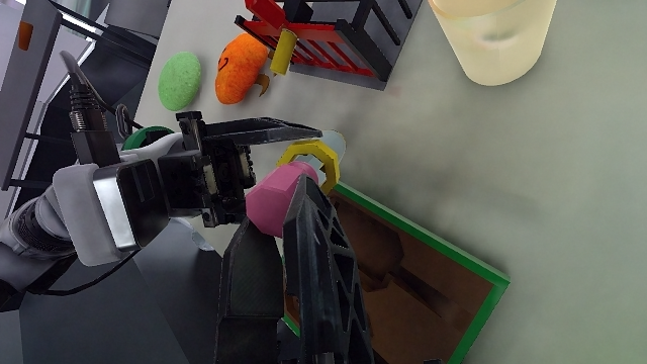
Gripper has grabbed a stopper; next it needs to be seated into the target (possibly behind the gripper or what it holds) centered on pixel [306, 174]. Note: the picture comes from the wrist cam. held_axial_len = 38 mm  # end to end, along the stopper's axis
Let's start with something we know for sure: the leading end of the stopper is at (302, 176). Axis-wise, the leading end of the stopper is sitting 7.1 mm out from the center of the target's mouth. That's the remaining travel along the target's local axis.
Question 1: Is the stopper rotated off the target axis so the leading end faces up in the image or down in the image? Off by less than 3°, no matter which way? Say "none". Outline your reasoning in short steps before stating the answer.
Leading end at (302, 176)
30 mm back along its center line: (279, 204)
If it were straight, that would be at (285, 196)
The difference has a component of 9.6 px down in the image
At about 1.99 px/mm, that's 9.6 / 1.99 = 4.8 mm
Its back end leans asin(4.8 / 30) = 9° that way, so its leading end points up in the image
So: Up
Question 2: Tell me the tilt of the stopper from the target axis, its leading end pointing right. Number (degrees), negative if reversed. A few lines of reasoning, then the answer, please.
Leading end at (302, 176)
30 mm back along its center line: (279, 204)
If it were straight, that would be at (285, 196)
The difference has a component of 6.3 px left
At about 2.06 px/mm, that's 6.3 / 2.06 = 3.1 mm
Its back end leans asin(3.1 / 30) = 6° that way, so its leading end points right
So: 6
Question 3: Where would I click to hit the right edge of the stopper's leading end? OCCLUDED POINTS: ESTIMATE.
(319, 178)
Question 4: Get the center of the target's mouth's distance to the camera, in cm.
15.8 cm
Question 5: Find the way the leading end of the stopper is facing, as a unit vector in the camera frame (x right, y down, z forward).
[0.29, -0.46, 0.84]
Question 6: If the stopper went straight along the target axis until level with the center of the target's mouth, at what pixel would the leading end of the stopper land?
(305, 172)
